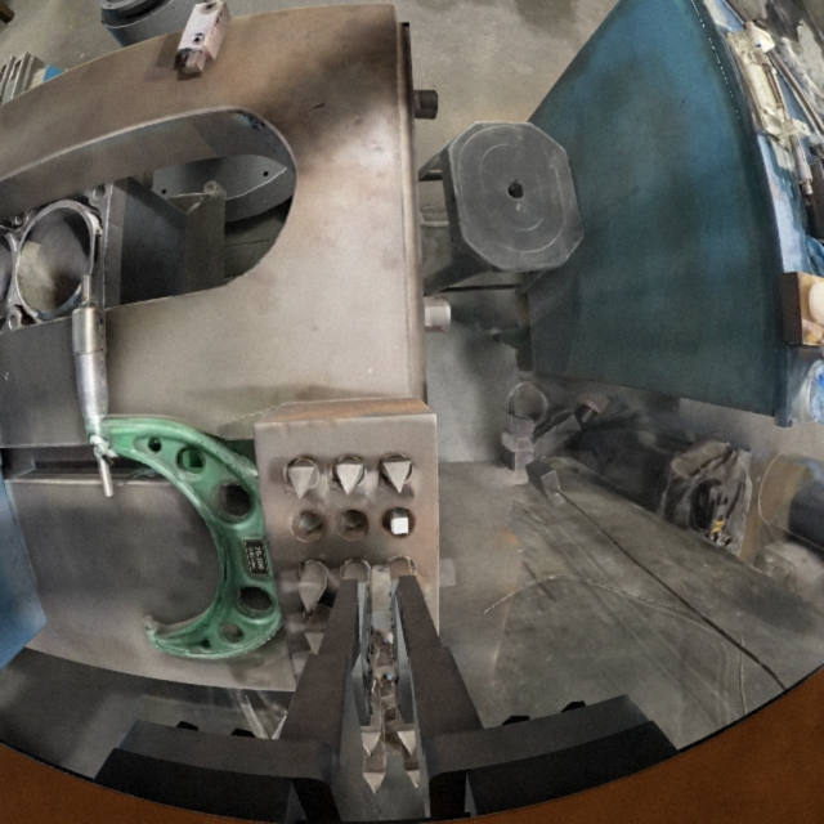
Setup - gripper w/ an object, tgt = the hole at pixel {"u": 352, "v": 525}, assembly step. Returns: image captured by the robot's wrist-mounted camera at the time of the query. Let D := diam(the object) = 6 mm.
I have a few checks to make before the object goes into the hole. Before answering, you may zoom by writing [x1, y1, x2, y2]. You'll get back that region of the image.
[290, 510, 470, 690]
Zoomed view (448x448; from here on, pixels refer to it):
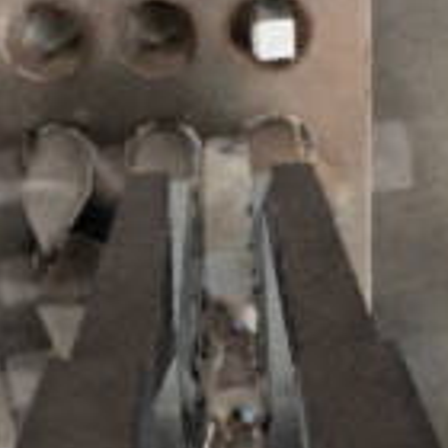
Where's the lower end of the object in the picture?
x=224, y=158
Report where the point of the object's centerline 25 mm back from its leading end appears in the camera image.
x=226, y=262
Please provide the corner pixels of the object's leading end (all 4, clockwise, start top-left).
x=198, y=138, x=246, y=135, x=250, y=177, x=202, y=180
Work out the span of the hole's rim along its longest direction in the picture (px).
81 px
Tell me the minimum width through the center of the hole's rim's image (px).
73 px
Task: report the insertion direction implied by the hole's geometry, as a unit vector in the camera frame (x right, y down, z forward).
[-0.09, -0.15, 0.98]
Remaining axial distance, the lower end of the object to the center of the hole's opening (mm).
29 mm
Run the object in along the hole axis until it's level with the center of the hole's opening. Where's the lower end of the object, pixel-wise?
x=220, y=62
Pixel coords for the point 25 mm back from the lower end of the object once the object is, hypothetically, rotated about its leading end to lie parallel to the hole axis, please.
x=230, y=276
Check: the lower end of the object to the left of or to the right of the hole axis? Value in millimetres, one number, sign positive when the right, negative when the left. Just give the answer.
10
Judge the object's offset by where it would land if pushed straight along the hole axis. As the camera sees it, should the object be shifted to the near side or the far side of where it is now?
the near side
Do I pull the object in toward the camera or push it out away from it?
Pull it in toward the camera, 4 mm.
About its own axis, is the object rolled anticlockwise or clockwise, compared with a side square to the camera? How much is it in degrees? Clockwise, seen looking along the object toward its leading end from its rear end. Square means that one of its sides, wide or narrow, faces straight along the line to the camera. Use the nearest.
anticlockwise, 4°
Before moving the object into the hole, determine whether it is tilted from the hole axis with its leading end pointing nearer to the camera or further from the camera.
further
